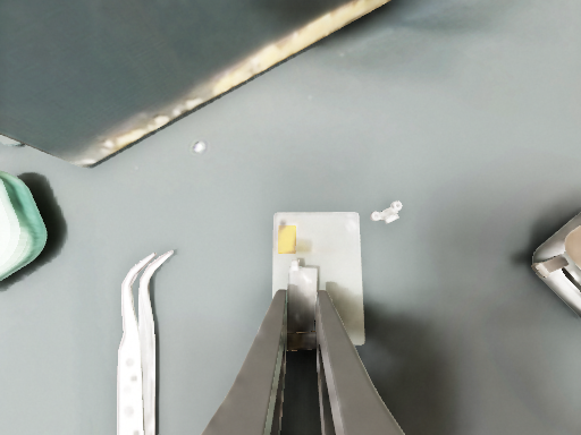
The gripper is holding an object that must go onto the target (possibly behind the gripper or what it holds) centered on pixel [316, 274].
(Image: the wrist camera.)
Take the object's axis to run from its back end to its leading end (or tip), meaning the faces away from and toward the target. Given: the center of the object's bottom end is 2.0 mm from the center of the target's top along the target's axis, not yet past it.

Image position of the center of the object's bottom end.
[301, 305]
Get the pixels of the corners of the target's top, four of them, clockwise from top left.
[273, 212], [359, 211], [365, 345], [271, 342]
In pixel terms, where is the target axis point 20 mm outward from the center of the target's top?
[320, 282]
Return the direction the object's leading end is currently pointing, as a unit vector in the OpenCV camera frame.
[0.04, 0.16, 0.99]
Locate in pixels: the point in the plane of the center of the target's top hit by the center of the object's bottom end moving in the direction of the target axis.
[301, 304]
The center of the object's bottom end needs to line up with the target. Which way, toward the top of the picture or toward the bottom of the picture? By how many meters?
0.0109 m up
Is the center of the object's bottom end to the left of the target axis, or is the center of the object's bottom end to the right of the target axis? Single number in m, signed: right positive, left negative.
-0.0060
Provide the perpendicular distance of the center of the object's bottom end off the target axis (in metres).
0.0125
